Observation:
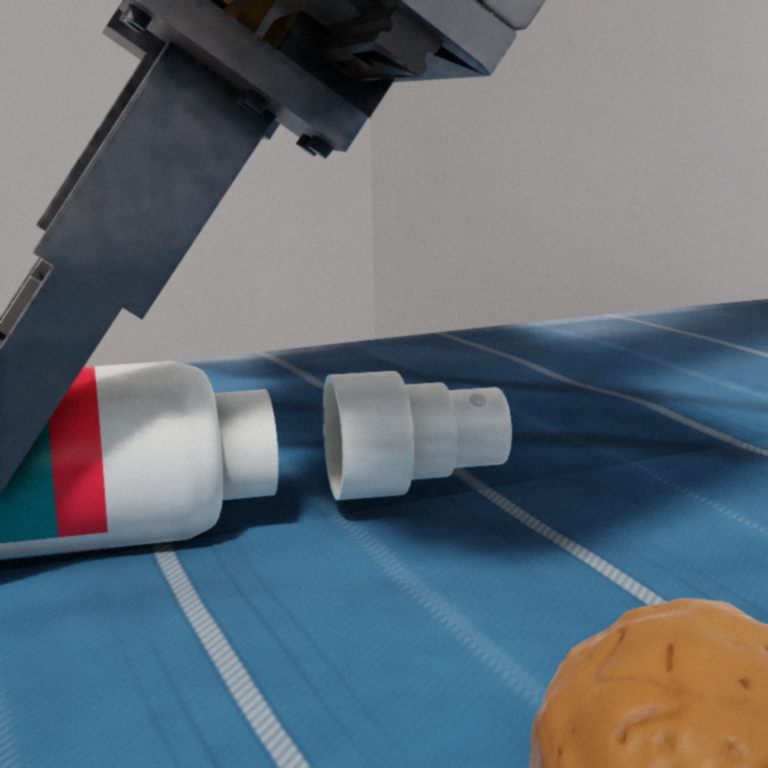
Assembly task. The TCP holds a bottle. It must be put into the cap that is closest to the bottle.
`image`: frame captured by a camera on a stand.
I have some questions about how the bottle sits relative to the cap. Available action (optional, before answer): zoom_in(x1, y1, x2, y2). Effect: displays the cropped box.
zoom_in(0, 200, 420, 620)
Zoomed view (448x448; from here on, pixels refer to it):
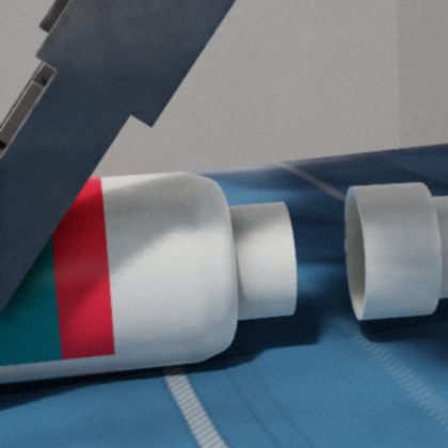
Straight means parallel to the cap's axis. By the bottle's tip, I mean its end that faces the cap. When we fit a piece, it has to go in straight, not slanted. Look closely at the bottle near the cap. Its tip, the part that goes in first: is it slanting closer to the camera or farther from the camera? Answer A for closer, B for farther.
B
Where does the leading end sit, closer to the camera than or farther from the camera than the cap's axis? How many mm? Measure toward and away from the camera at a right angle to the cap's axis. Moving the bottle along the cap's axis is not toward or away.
farther, 0.1 mm
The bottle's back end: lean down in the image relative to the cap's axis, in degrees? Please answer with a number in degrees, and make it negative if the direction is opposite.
1
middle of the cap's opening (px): [354, 253]
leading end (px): [287, 258]
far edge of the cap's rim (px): [346, 253]
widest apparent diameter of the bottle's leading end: 113 px
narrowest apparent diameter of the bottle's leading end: 17 px
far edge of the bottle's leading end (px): [279, 258]
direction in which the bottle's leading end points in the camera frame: [0.97, -0.07, 0.24]
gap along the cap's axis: 12.4 mm
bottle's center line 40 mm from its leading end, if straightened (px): [59, 274]
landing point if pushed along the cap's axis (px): [354, 253]
